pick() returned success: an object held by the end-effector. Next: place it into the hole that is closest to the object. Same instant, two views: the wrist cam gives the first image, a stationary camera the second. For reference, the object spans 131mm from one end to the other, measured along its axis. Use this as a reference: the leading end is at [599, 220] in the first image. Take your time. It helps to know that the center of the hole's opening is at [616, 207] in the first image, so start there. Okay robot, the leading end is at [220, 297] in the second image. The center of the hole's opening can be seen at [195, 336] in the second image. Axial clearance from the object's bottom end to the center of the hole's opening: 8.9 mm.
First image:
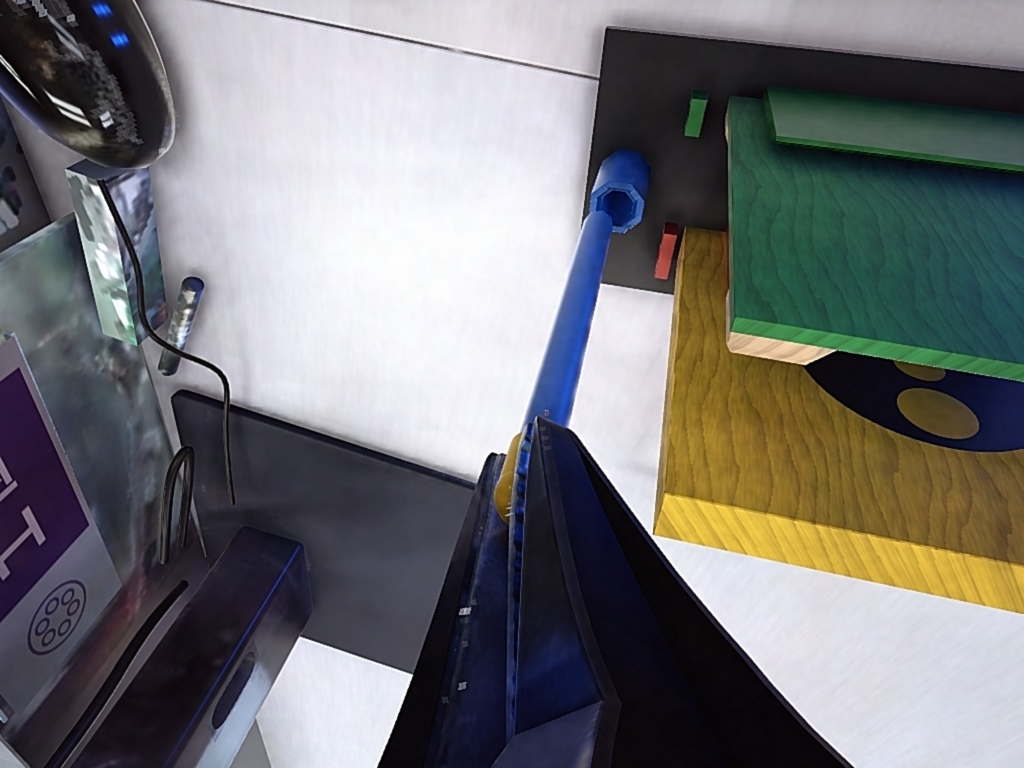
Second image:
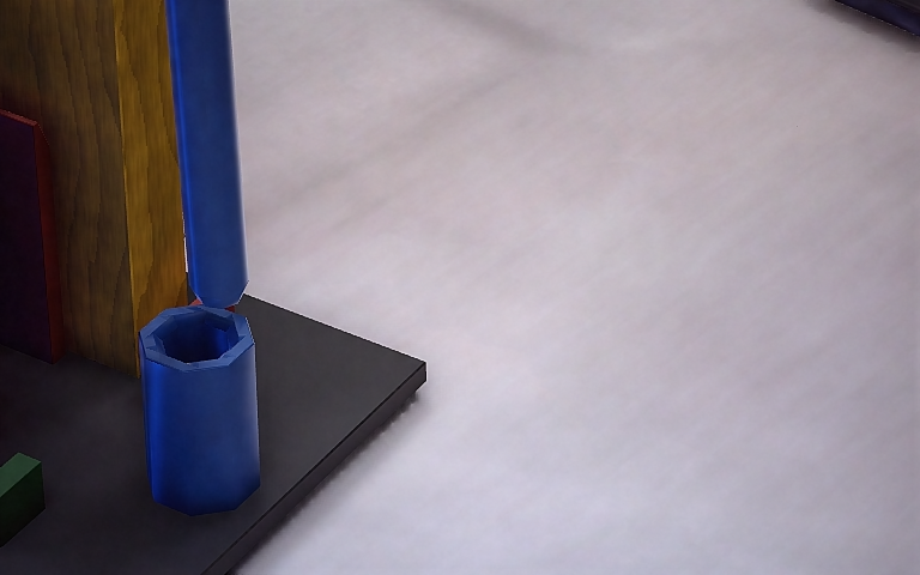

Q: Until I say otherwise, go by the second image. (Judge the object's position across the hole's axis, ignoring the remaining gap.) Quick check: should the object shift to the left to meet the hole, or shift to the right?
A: It should shift to the left.

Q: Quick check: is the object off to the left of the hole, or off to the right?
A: It's off to the right.

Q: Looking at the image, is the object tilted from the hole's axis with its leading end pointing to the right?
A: yes

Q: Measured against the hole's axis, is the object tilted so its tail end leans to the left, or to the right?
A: left

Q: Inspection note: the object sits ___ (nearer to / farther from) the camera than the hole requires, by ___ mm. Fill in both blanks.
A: Nearer to, 1.6 mm

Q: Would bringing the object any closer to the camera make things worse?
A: Yes

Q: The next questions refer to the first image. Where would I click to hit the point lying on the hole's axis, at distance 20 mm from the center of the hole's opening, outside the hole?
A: [609, 233]

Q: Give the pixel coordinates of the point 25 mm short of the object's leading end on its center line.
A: [590, 254]

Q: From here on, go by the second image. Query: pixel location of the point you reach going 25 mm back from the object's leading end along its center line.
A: [210, 169]

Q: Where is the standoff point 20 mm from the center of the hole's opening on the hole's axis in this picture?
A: [190, 236]

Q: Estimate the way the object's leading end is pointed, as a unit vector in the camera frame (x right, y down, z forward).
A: [0.03, 0.81, 0.59]

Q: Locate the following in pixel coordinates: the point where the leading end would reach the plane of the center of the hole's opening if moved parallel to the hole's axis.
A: [222, 341]

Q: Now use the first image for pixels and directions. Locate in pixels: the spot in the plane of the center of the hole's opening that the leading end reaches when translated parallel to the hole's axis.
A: [602, 209]

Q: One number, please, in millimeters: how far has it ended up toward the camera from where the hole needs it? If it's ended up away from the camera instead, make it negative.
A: -1.8 mm
